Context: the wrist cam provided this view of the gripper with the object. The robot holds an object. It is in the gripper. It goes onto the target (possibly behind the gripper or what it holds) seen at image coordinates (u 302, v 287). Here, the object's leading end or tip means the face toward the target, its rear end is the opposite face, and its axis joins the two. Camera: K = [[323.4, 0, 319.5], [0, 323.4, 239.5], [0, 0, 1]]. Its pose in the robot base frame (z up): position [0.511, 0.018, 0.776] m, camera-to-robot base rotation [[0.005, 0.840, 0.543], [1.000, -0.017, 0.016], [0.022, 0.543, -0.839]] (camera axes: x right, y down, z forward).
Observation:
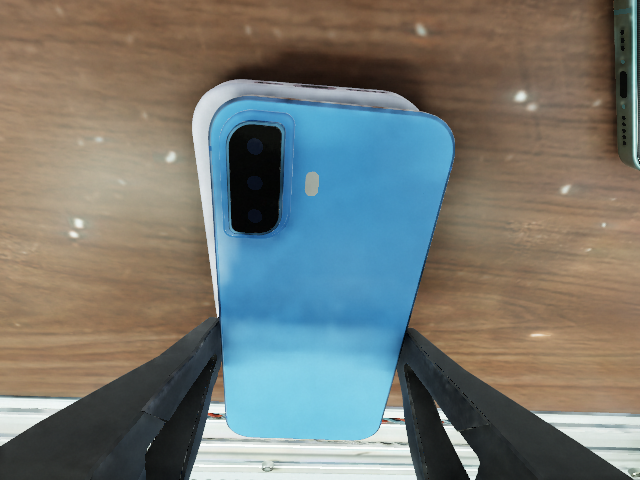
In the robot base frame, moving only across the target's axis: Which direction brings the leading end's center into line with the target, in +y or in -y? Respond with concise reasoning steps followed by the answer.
Move right ≈ -5.2 mm, along [0.03, 1.00, 0.00]
Move away from the camera ≈ 0.2 mm, along [1.00, -0.03, 0.00]
y: -5.2 × 1.0 + 0.2 × -0.03 = -5.2 mm
Final answer: -y
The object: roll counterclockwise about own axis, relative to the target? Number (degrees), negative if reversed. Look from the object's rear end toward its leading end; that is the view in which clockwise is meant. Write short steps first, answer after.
Across its leading end, its midline runs from (223, 300) to (404, 310)
Matched to the target, that would run from (223, 301) to (405, 309)
So it's rolled about 1° clockwise
Final answer: -1
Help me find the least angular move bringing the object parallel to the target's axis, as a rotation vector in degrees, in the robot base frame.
[0, 6, 0]
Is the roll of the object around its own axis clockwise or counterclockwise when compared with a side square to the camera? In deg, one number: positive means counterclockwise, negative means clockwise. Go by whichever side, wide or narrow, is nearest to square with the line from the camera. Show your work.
Across its leading end, its midline runs from (223, 300) to (404, 310)
Square to the camera, that would run from (224, 307) to (406, 303)
So it's rolled about 6° clockwise
Final answer: -6
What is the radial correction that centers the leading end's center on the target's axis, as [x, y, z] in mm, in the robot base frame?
[0.0, -5.2, 0.0]
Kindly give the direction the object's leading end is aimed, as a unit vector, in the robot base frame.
[0.11, 0.00, -0.99]
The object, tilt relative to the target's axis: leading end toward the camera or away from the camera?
away
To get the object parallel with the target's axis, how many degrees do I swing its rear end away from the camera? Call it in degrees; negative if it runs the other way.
6
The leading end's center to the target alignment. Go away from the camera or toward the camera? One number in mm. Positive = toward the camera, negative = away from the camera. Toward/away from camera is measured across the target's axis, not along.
-0.2
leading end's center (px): (315, 305)
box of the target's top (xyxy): [183, 80, 440, 394]
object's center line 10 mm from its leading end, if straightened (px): (315, 324)
